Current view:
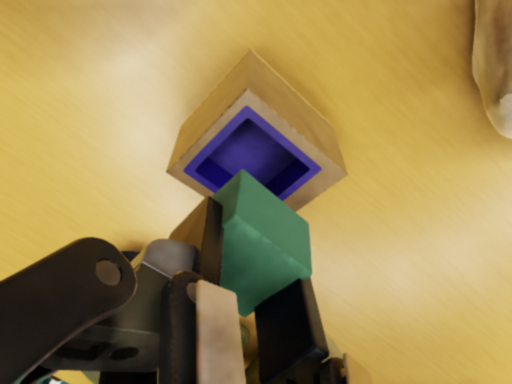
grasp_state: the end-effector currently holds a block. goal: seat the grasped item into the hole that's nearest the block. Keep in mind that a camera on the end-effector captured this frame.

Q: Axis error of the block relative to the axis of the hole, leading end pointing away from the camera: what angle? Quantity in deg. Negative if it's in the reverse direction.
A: 5.2

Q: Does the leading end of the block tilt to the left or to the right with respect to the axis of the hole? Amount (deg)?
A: 1.5 degrees right

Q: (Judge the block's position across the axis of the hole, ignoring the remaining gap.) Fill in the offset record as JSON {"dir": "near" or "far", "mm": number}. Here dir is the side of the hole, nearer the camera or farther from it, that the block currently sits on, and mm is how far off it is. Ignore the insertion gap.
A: {"dir": "far", "mm": 3.2}

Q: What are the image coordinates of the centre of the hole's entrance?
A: (252, 170)

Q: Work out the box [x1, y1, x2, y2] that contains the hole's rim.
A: [192, 117, 312, 213]

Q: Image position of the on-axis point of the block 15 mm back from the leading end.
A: (245, 249)

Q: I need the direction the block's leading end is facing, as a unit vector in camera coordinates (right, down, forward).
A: [0.03, -0.58, 0.81]

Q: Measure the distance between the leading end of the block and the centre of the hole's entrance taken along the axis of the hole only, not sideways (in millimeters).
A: 27.8

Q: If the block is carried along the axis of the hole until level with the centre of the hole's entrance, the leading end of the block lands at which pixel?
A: (248, 176)
